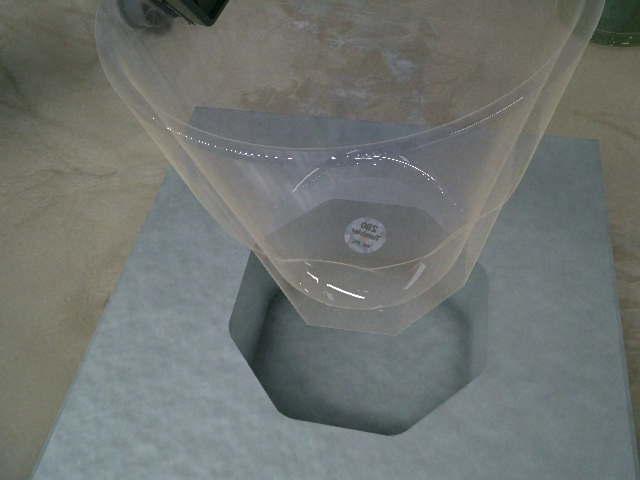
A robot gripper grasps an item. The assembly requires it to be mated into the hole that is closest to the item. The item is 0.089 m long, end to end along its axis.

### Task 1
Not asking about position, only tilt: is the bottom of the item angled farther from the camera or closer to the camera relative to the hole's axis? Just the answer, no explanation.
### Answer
farther
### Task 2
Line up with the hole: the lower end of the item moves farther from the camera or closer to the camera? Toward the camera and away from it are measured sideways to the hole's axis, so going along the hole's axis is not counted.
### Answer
closer
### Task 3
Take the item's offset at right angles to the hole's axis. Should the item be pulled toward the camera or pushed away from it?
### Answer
pulled
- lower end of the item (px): (365,240)
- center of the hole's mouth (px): (359,301)
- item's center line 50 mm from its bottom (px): (353,128)
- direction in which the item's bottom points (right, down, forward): [0.13, 0.51, 0.85]
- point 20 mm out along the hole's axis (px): (358,265)
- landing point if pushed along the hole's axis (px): (365,244)
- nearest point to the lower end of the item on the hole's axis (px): (359,297)
